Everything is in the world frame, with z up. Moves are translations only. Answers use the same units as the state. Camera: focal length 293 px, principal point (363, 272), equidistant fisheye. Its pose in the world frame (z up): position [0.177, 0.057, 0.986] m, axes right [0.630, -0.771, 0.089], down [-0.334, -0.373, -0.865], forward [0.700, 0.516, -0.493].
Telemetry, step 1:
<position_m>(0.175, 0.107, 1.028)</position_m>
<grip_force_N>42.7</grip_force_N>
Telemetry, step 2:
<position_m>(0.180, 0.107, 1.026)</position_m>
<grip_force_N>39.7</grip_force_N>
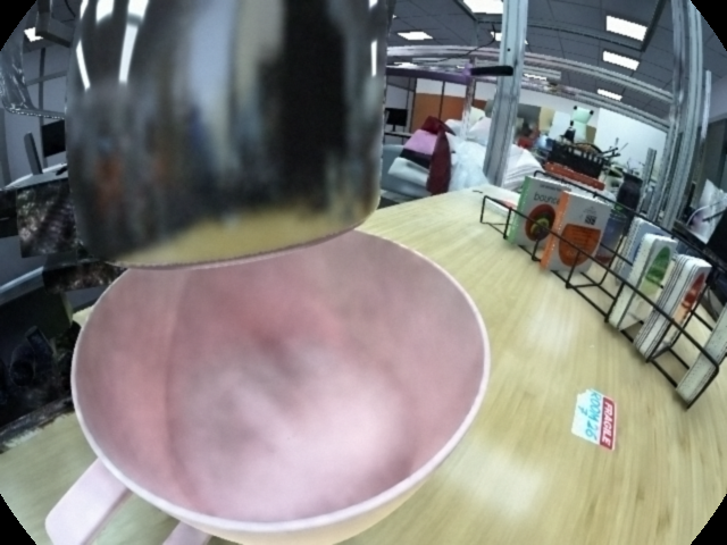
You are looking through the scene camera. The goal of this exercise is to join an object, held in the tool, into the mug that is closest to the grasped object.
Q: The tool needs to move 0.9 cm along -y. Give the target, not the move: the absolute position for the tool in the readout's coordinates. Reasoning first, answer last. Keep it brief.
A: Now at (0.180, 0.107, 1.026)
Move by (0.000, -0.009, 0.000)
x: 0.180 + 0.000 = 0.180
y: 0.107 - 0.009 = 0.098
z: 1.026 + 0.000 = 1.026
Answer: (0.180, 0.098, 1.026)
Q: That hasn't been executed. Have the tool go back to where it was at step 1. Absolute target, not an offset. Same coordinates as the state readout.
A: (0.175, 0.107, 1.028)
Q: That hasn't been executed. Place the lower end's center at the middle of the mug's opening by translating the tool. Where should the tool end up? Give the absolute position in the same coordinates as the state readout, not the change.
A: (0.187, 0.100, 0.997)
